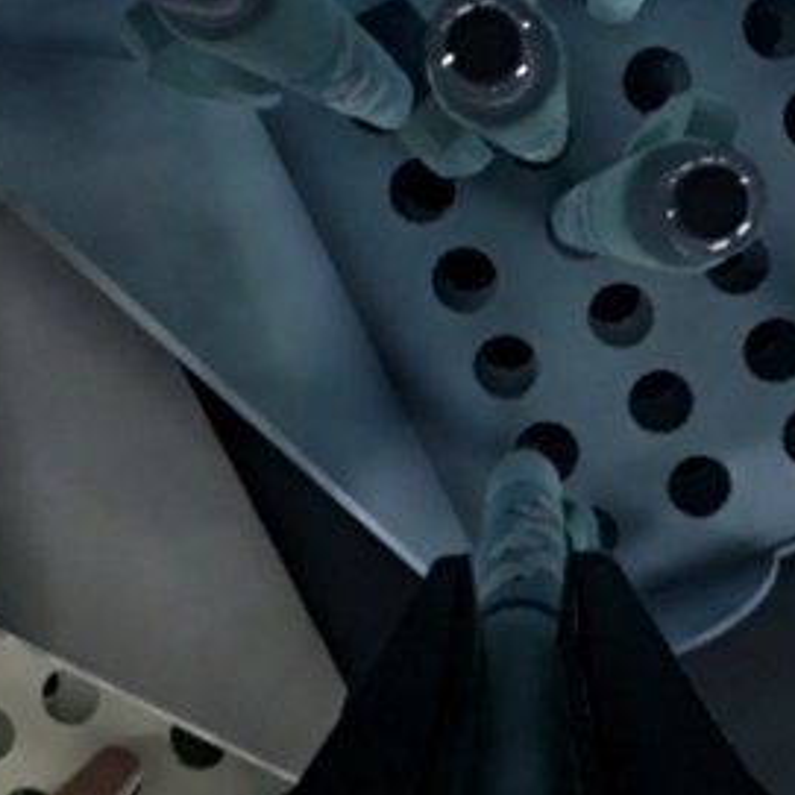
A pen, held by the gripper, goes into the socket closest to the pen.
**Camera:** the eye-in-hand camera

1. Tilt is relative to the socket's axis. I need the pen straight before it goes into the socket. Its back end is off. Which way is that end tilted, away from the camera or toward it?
Toward the camera.
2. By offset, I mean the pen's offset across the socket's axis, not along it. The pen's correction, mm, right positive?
4 mm
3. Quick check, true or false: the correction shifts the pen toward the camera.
True
